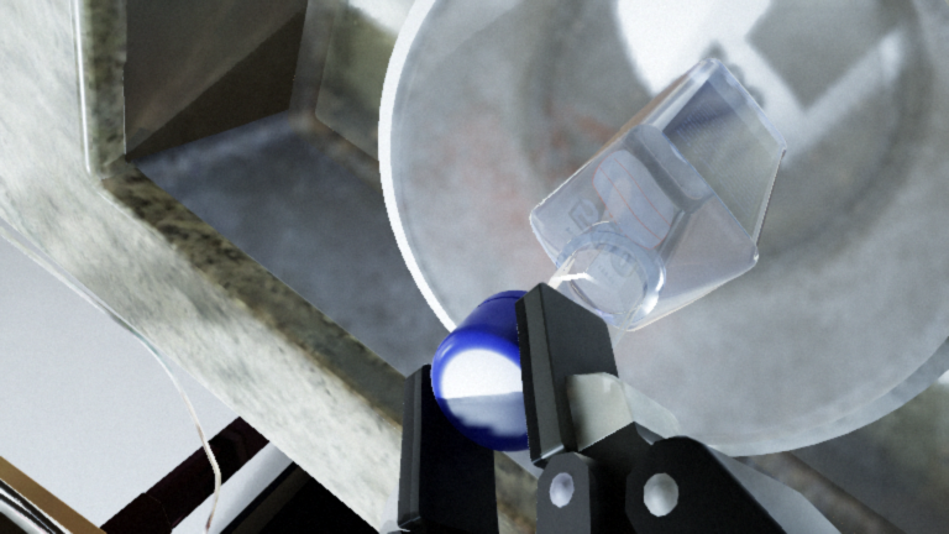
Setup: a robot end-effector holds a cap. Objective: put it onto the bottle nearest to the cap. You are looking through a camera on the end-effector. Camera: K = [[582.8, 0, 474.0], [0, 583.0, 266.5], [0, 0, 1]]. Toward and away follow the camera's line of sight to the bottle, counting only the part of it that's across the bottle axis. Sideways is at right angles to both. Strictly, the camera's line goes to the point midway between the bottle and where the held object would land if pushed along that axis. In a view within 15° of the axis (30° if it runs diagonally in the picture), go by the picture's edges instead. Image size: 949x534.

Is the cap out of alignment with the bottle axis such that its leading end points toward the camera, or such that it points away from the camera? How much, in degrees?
9.5° away

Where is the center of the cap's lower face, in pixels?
(525, 350)

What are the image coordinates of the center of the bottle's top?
(582, 314)

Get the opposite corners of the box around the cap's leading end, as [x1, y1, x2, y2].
[467, 290, 588, 406]

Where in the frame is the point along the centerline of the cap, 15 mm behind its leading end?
(501, 380)

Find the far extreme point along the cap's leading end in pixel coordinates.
(496, 391)

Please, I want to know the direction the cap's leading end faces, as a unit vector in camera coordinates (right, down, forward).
[0.43, -0.33, 0.84]

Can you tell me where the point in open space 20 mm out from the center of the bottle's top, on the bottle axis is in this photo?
(554, 355)

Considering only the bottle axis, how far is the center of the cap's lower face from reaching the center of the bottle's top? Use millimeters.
25.2 mm

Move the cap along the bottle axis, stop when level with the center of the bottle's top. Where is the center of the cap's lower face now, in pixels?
(562, 299)

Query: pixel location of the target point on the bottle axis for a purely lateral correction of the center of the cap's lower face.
(546, 367)

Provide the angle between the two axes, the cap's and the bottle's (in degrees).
9.5
